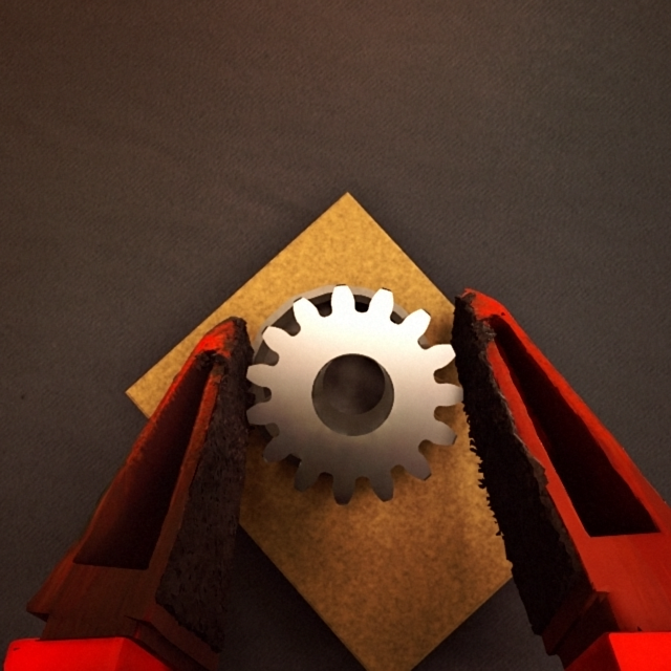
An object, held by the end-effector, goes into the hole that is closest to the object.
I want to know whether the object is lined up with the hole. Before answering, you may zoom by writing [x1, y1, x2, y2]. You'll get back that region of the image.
[180, 240, 570, 630]
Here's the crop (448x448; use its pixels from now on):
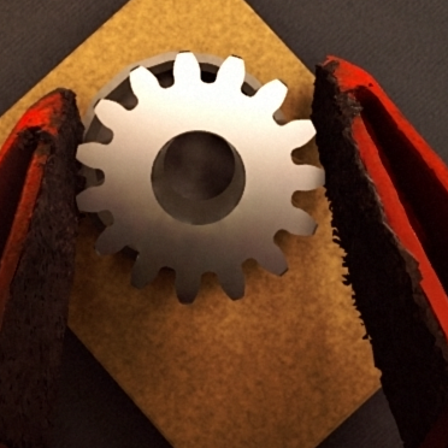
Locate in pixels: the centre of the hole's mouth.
x=182, y=160
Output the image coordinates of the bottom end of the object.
x=199, y=164
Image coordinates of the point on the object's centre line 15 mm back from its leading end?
x=198, y=171
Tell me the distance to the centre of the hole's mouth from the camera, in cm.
11.9 cm
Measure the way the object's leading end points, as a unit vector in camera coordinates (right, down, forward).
[0.05, 0.01, 1.00]
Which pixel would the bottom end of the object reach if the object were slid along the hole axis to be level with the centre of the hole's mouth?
x=199, y=164
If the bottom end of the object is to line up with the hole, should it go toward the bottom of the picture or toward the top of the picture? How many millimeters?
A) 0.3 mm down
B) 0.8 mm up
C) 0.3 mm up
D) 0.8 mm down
B
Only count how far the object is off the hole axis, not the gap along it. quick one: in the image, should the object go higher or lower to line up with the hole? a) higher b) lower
a
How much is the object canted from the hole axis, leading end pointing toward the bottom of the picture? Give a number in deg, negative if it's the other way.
-2
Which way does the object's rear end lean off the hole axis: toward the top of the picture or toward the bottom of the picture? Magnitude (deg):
down, 2°
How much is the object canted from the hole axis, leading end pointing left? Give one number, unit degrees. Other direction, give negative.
-1
